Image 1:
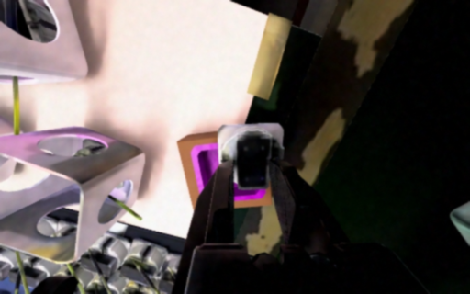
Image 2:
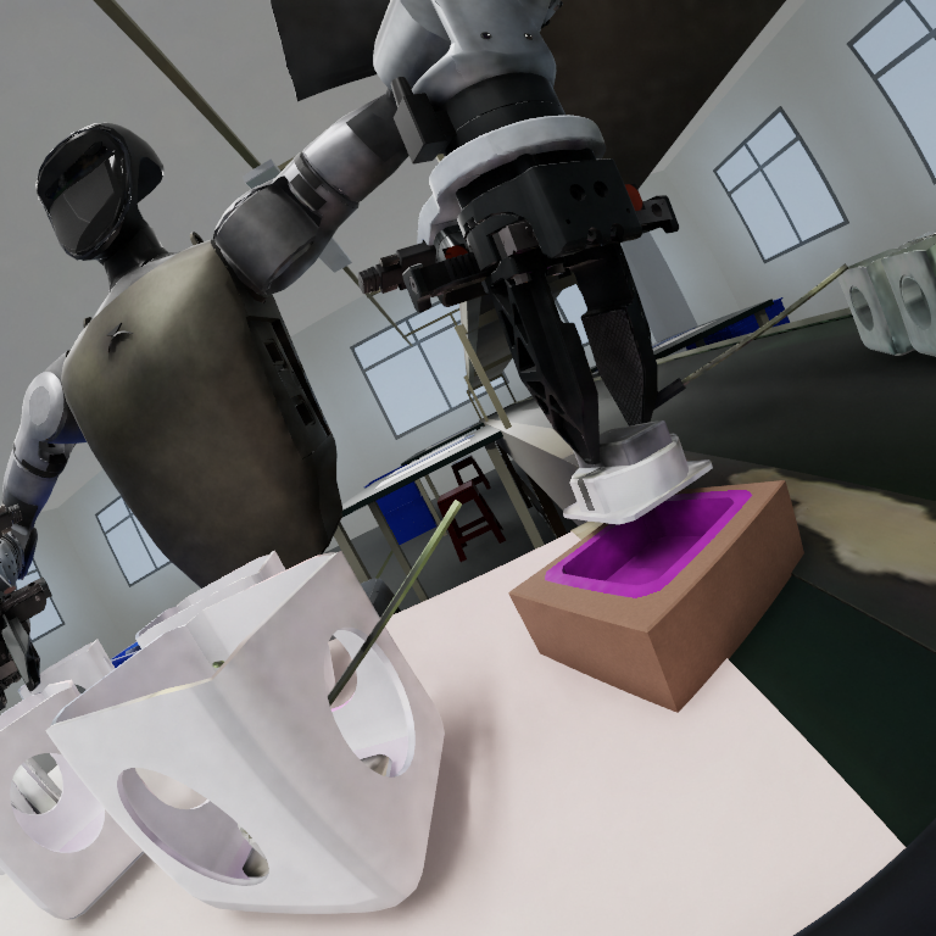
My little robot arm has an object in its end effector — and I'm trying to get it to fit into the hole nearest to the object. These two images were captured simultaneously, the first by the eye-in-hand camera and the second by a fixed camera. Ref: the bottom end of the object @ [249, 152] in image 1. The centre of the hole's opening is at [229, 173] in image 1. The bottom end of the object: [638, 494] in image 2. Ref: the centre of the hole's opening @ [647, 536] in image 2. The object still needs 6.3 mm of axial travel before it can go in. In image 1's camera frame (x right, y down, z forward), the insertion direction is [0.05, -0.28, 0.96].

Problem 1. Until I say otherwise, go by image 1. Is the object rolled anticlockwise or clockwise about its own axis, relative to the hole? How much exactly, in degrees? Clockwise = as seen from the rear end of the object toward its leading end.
6° clockwise
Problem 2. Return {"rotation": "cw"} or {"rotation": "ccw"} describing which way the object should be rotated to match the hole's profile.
{"rotation": "ccw"}
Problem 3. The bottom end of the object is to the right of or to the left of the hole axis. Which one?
right
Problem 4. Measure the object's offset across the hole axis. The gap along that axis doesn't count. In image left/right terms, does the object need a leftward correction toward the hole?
Yes
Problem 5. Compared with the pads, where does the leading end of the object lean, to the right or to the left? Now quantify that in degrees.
1° left
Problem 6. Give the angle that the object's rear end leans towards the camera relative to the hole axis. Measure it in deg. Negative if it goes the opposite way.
-1
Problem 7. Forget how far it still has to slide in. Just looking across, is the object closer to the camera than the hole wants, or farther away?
closer
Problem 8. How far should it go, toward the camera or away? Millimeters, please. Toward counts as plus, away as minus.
-23.3 mm
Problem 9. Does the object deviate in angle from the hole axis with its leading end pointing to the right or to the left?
left
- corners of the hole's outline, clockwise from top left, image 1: [196, 151], [255, 144], [260, 194], [206, 198]
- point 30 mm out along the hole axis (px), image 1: [225, 191]
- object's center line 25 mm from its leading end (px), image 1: [253, 164]
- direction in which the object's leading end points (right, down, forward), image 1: [-0.01, -0.30, 0.96]
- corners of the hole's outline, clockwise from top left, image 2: [554, 572], [644, 502], [740, 496], [649, 587]
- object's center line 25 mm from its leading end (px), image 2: [617, 436]
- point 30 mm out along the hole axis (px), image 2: [614, 459]
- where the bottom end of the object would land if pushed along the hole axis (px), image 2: [644, 508]
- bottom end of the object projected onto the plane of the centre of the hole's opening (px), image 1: [249, 150]
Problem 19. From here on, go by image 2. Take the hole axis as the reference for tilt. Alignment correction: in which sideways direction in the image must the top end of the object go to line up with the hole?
Left
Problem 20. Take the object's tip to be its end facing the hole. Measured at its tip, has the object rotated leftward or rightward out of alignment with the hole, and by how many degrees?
Leftward, 3°
